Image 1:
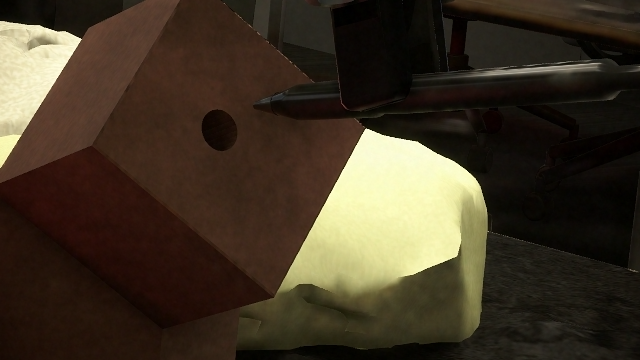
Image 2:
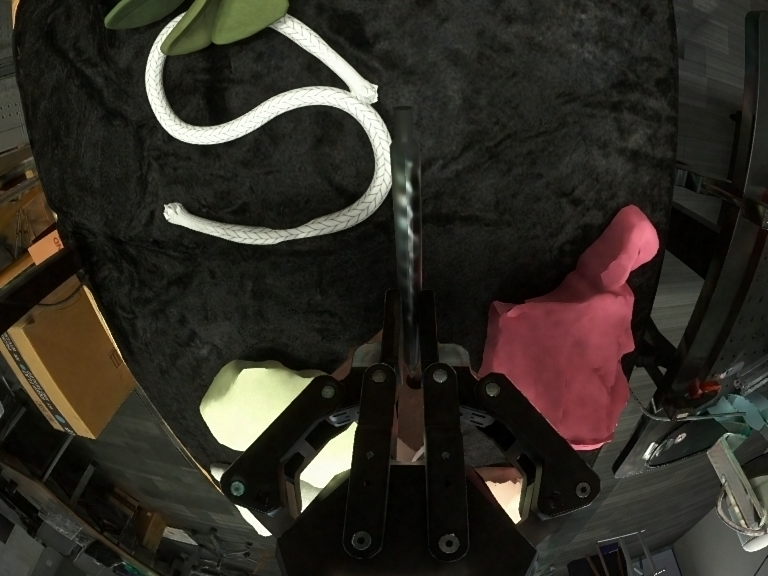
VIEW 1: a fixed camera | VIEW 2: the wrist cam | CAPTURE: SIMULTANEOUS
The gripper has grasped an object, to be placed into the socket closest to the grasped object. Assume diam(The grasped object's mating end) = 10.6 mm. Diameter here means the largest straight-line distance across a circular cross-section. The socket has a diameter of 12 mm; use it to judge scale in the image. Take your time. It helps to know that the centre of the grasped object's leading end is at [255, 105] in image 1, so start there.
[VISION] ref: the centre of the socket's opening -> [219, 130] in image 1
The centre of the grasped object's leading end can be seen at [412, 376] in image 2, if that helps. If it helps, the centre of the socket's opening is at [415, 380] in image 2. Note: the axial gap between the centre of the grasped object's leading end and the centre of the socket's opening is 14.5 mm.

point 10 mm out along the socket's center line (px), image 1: [238, 122]
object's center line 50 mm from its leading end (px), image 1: [378, 96]
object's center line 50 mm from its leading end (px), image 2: [411, 316]
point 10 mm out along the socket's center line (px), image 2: [417, 373]
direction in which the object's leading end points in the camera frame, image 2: [0.07, 0.73, 0.68]
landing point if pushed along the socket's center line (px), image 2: [410, 385]
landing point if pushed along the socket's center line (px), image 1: [227, 116]

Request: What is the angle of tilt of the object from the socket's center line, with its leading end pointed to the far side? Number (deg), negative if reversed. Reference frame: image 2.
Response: -8.5

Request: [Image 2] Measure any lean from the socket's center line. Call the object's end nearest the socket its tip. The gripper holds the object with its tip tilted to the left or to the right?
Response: The tip is tilted to the right.

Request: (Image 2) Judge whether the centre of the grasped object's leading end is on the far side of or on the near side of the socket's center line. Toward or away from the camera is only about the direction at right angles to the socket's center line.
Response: near side
